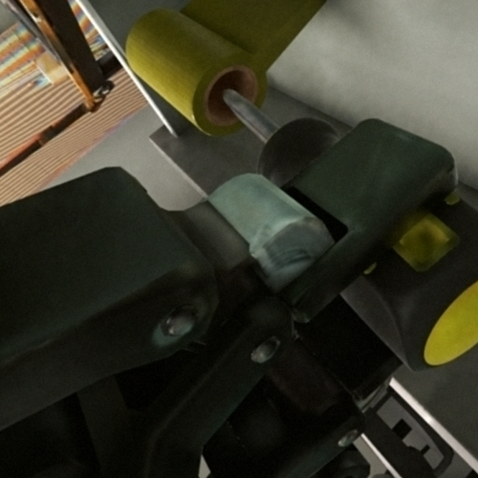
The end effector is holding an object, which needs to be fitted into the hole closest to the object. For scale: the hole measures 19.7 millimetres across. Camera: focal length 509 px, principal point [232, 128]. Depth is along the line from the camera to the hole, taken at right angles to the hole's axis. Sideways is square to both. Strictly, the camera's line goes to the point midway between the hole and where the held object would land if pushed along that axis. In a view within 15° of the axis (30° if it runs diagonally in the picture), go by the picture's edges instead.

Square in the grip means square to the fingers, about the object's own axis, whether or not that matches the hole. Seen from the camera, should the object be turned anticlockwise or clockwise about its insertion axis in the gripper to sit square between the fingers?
Clockwise
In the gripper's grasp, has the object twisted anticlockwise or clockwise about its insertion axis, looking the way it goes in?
Anticlockwise
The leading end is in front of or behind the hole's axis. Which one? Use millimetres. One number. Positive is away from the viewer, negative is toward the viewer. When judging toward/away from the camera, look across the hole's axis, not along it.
-11.7
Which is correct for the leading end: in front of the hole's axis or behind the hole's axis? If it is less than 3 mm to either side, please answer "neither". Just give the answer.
In front
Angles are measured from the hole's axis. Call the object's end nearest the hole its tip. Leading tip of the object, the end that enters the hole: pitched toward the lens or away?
Away
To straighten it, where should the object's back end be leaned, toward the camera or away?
It should be leaned away from the camera.
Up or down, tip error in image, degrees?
Up 4°
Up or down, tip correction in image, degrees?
Down 4°
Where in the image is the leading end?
[224, 91]
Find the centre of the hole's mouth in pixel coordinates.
[231, 96]
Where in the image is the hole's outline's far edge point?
[247, 107]
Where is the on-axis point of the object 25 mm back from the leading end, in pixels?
[262, 127]
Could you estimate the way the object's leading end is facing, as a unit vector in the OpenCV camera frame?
[-0.45, -0.46, 0.76]
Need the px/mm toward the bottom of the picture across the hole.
2.8
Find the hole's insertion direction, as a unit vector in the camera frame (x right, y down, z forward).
[-0.55, -0.44, 0.70]
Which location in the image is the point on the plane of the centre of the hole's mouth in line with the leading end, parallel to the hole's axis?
[210, 81]
